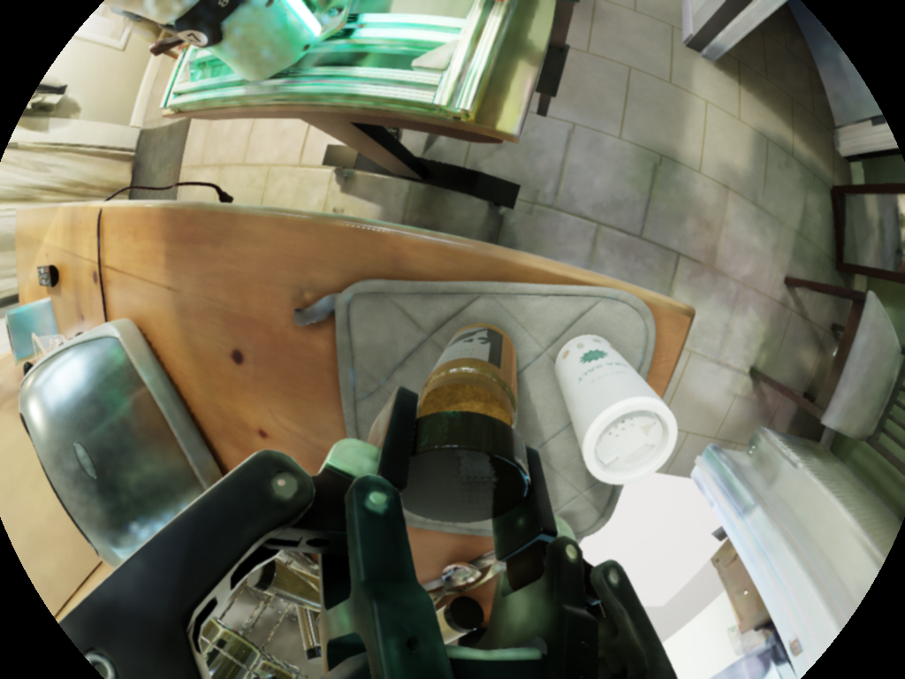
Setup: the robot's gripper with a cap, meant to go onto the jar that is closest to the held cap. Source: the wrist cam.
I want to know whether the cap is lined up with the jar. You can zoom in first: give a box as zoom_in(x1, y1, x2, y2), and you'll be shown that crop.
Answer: zoom_in(300, 310, 580, 590)
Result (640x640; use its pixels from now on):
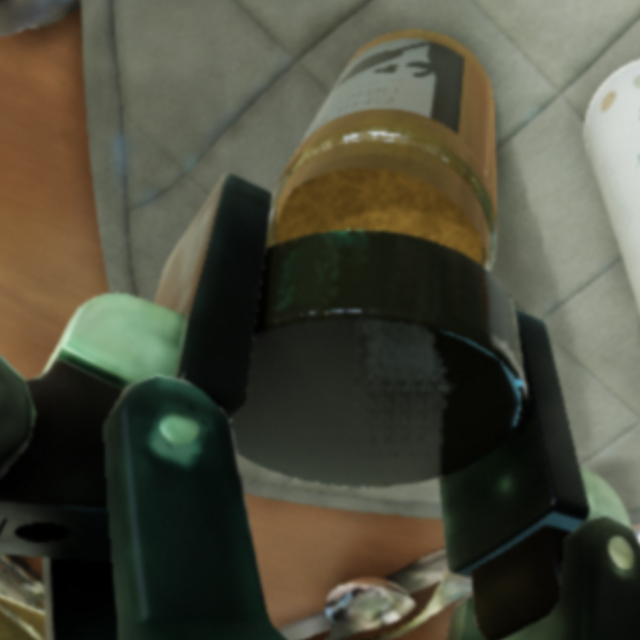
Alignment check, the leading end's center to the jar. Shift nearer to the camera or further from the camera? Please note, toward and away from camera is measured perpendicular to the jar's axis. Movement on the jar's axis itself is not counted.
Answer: further
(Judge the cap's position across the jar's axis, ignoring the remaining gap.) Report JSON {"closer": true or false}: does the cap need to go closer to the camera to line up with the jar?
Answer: {"closer": false}
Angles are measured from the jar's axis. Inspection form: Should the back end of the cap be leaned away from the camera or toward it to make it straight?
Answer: The back end should be leaned 14° toward the camera.
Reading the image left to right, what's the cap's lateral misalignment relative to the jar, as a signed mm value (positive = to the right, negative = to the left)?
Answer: +1 mm
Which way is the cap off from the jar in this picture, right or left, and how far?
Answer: Right, 1 mm
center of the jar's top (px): (377, 249)
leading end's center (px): (362, 337)
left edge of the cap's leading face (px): (208, 316)
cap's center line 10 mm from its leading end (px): (360, 395)
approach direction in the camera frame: [0.16, -0.28, 0.95]
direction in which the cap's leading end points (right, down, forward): [0.04, -0.53, 0.85]
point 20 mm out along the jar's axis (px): (360, 312)
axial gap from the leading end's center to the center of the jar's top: 30 mm
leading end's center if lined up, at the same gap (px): (349, 351)
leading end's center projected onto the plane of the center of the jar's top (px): (387, 236)
